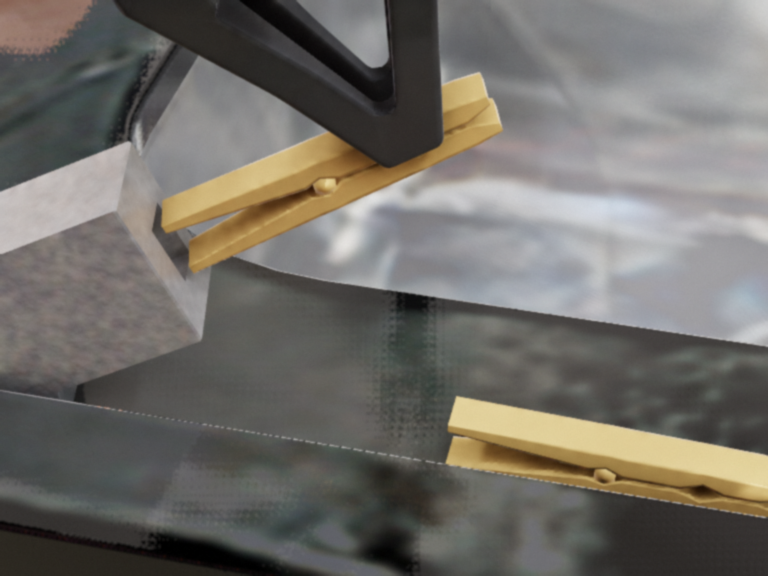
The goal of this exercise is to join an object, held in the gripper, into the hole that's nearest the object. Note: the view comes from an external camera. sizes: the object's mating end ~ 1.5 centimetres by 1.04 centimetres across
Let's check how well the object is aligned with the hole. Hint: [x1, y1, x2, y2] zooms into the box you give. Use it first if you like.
[150, 100, 420, 370]
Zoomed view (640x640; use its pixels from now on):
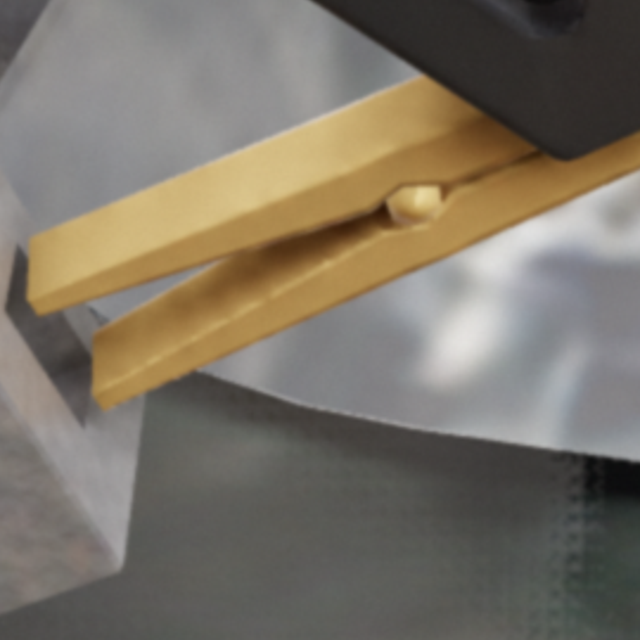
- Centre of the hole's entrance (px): x=50, y=336
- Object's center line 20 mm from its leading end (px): x=250, y=244
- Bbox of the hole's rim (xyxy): [4, 242, 94, 431]
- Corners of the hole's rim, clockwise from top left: x=17, y=242, x=94, y=362, x=84, y=431, x=4, y=310
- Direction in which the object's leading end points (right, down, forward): [-0.91, 0.38, 0.19]
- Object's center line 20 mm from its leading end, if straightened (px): x=250, y=255
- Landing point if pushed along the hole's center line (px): x=49, y=331
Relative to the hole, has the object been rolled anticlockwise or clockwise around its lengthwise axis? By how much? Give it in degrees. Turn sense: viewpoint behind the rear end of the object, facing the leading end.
Anticlockwise, 1.2 deg
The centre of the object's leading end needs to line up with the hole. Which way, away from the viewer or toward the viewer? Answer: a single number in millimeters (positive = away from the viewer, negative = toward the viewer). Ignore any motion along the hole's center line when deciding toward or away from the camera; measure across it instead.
-0.3
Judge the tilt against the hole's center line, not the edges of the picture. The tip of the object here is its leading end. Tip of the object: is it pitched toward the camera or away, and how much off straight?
Toward, 3.6°
